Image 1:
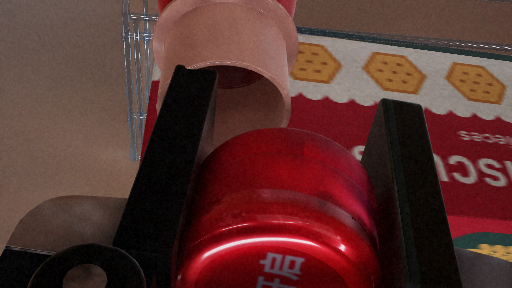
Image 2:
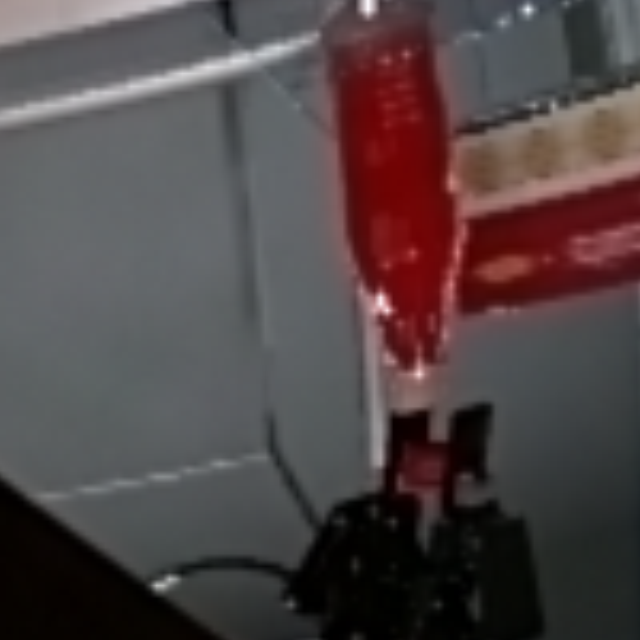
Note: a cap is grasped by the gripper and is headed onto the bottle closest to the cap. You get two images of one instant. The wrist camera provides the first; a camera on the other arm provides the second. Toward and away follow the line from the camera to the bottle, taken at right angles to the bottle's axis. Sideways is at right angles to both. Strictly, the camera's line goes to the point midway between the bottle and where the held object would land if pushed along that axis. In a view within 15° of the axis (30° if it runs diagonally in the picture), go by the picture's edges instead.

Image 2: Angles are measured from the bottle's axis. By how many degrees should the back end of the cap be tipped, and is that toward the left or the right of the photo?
15°, toward the right.
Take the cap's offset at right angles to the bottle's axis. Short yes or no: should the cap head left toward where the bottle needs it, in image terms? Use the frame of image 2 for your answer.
Yes
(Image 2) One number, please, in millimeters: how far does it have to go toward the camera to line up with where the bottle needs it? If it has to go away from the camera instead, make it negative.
-6 mm
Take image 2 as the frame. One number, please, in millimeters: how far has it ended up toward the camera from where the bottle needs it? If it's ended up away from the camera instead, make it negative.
+6 mm
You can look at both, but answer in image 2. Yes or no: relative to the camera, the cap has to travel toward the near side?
No
